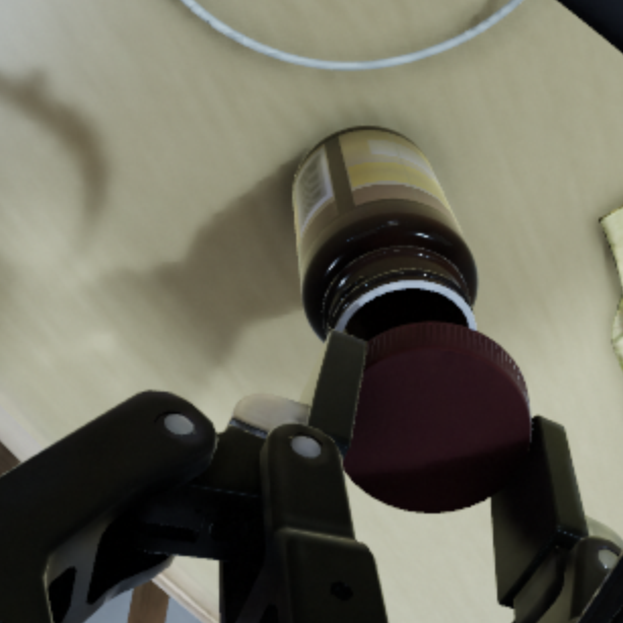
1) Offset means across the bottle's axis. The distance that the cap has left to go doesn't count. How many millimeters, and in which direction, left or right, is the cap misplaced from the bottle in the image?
2 mm, right

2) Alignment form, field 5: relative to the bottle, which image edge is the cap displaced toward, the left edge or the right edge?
Right edge

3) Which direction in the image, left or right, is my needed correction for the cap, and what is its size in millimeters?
Left, 2 mm

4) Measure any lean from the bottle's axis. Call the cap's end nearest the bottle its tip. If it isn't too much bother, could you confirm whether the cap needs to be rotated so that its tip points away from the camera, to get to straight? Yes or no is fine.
No

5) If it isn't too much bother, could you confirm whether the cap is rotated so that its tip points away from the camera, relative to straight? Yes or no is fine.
Yes

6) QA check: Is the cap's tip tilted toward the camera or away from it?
The tip is tilted 12° away from the camera.

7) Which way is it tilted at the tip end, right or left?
right

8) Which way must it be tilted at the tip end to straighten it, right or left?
left

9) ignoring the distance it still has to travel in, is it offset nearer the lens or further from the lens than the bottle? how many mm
nearer the lens, 3 mm

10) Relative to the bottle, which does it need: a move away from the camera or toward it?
away

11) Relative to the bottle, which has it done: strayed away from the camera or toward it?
toward
